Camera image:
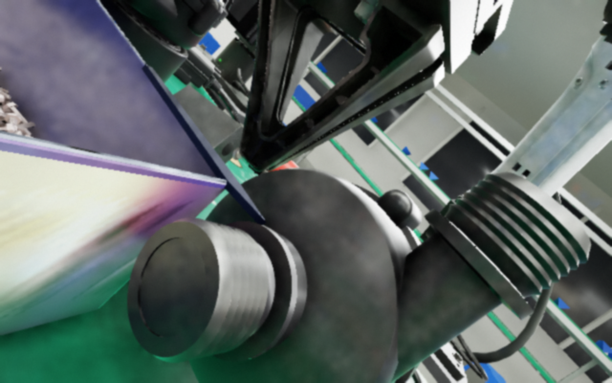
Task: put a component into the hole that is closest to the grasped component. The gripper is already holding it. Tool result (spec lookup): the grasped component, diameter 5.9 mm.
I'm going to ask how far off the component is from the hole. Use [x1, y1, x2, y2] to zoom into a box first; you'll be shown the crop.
[170, 70, 270, 170]
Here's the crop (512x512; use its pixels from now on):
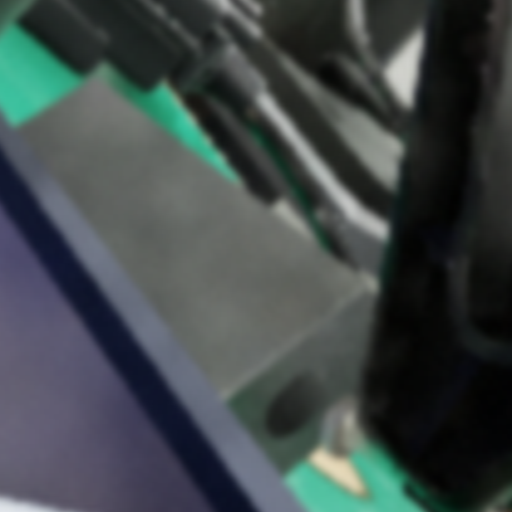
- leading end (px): (334, 415)
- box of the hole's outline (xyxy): [265, 370, 326, 438]
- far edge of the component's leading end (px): (346, 424)
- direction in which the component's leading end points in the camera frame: [-0.80, -0.57, 0.19]
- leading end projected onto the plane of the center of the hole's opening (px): (301, 388)
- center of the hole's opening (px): (296, 404)
